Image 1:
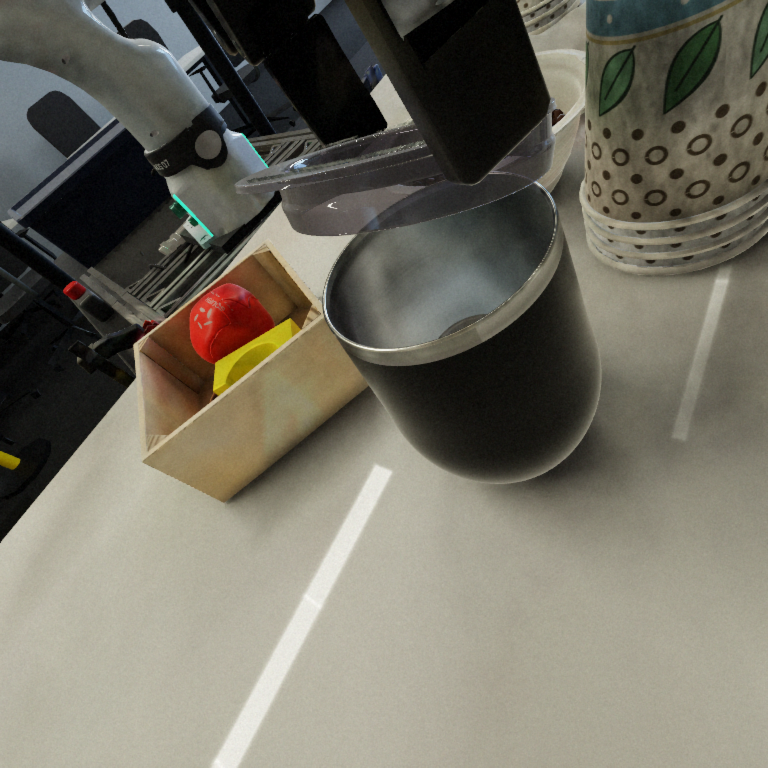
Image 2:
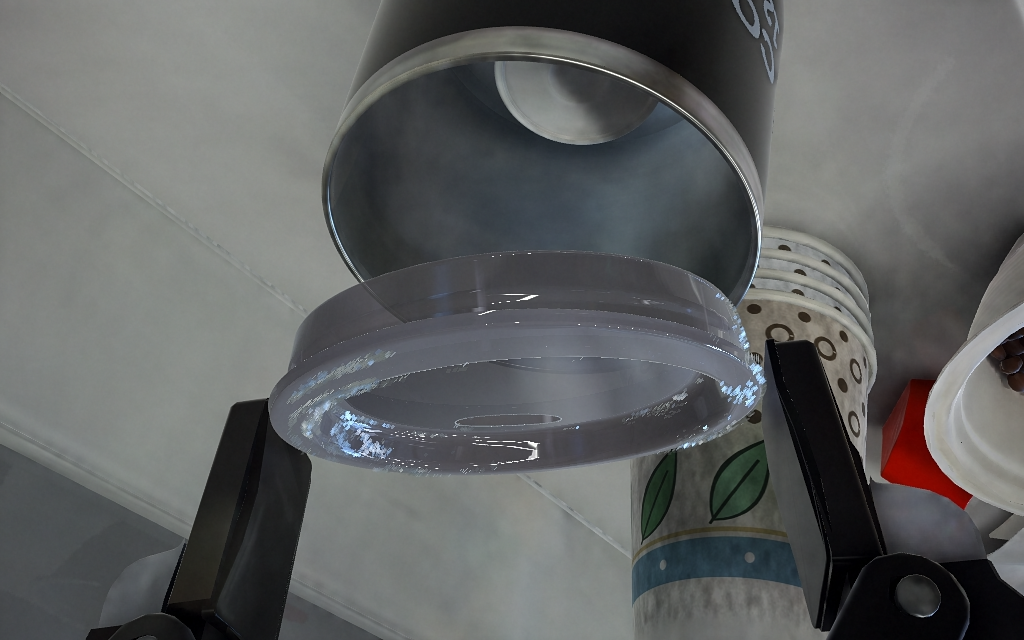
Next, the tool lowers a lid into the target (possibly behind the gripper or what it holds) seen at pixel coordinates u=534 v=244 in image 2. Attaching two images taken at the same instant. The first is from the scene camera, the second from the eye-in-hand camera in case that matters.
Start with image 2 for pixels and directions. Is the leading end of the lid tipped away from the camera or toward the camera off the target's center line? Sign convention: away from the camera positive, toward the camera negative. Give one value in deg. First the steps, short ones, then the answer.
If it were straight, the lid would be seen about 53° from end-on
It's seen about 70° from end-on
Its tail end leans 70 - 53 = 17° away from the camera, so its leading end points toward the camera
=> -17
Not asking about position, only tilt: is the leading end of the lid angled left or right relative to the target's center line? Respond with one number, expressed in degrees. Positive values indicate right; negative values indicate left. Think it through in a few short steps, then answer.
Leading end at (516, 342)
10 mm back along its center line: (520, 398)
If it were straight, that would be at (506, 390)
The difference has a component of 15.7 px right
At about 6.08 px/mm, that's 15.7 / 6.08 = 2.6 mm
Its tail end leans asin(2.6 / 10) = 15° that way, so its leading end points left
=> -15
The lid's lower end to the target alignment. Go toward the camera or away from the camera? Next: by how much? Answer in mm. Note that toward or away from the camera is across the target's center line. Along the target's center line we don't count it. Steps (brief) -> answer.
Image 2: leading end at (516, 342), target at (534, 244)
Image 1: leading end at (413, 193), target at (426, 252)
Let g be the gap along the axis, d the offset away from image 2's camera, and s the offset to the right in image 2
s ≈ 0.5 mm
In image 2 it looks 16.8 mm out along the axis: 0.73 g + 0.69 d = 16.8
In image 1 it looks 4.0 mm across the axis (right is positive): 1.0 d + 0.01 s = 4.0
Solving: g = 19.2 mm, d = 4.0 mm
=> Toward, 4.0 mm
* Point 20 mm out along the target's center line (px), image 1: (400, 199)
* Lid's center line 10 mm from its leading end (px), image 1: (407, 154)
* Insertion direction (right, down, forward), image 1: [0.44, 0.55, 0.71]
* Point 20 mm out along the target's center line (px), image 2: (515, 330)
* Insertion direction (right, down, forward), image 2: [0.17, -0.77, 0.62]
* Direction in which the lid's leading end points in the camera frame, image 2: [-0.06, -0.93, 0.36]
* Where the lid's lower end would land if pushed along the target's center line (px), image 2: (534, 259)
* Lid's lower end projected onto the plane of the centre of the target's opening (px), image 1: (437, 245)
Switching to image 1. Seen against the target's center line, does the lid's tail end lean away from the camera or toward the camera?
Away
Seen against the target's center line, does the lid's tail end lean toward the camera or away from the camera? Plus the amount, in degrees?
Away, 16°
